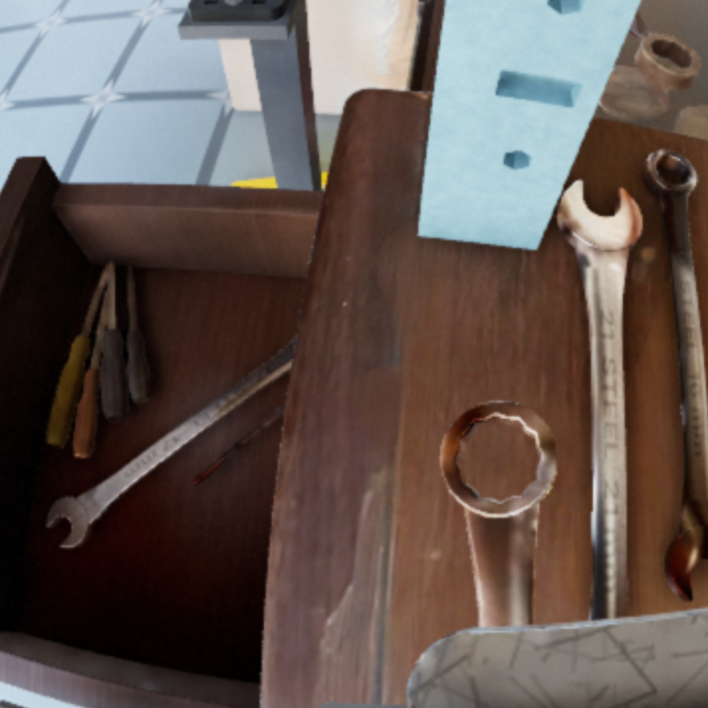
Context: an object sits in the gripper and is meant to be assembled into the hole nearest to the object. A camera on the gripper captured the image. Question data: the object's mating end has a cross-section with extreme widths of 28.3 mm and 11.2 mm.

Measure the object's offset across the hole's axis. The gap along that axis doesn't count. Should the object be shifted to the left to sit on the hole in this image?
No

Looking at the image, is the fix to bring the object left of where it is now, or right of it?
The fix is to bring it right.

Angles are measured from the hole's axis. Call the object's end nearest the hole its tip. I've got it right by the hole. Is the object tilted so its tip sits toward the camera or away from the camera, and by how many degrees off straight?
Tip toward the camera, 8.8°

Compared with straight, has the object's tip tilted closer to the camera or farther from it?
Closer to the camera.

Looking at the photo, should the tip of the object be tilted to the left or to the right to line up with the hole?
To the right.

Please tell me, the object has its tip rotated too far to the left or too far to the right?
Too far to the left.
